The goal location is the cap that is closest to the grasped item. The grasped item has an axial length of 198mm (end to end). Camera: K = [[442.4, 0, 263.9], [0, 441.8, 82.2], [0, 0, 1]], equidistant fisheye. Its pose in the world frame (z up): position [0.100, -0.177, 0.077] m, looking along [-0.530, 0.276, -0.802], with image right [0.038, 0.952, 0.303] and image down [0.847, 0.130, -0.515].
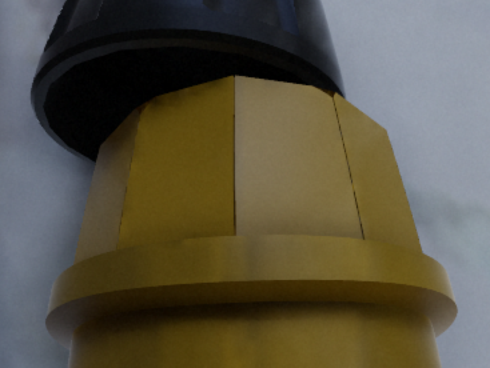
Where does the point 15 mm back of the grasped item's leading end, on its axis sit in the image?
[249, 278]

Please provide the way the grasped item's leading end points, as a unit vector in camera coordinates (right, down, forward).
[-0.05, -0.66, 0.75]

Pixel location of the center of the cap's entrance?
[187, 134]

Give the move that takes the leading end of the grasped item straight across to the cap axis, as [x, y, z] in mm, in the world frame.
[-0.1, -9.3, -2.3]

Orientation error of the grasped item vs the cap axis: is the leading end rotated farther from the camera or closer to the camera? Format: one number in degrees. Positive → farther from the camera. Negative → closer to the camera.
+16

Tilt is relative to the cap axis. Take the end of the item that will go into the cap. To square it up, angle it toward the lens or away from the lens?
Toward the lens

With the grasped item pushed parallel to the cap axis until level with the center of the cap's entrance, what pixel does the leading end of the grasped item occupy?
[246, 134]

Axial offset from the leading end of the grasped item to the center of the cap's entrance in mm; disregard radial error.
9.3 mm

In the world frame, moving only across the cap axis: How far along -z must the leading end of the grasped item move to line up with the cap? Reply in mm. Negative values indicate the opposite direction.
+2.3

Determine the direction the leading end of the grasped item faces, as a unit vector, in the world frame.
[-0.96, 0.07, -0.27]

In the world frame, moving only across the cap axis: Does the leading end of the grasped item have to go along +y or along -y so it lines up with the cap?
-y
